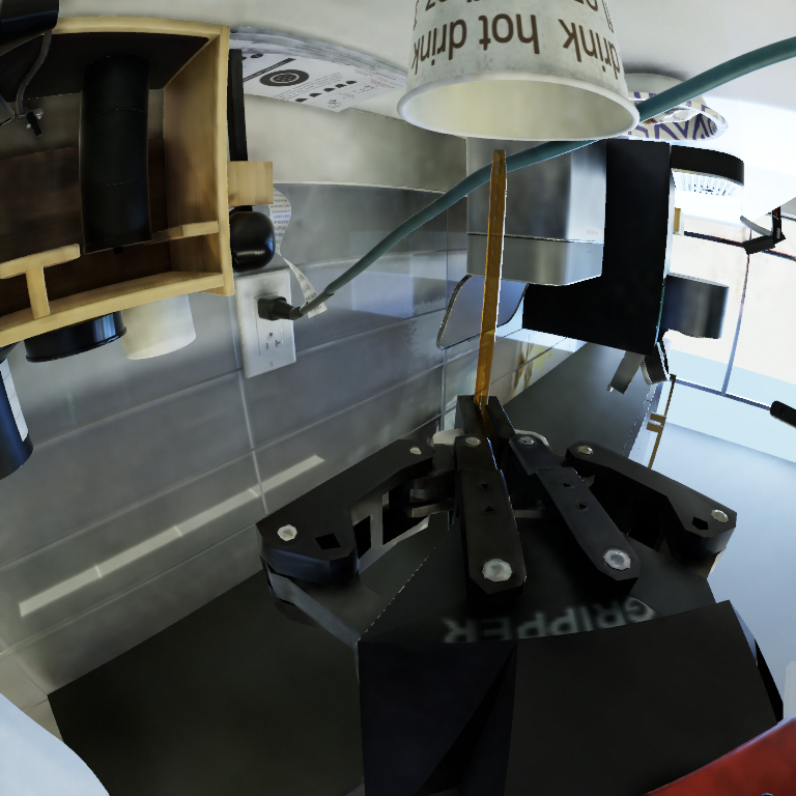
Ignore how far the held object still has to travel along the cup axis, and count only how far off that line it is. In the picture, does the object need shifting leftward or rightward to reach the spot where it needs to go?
It needs shifting rightward.
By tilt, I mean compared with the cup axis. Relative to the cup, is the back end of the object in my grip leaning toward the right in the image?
No
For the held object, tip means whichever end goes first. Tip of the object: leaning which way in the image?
Right
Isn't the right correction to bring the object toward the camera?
No
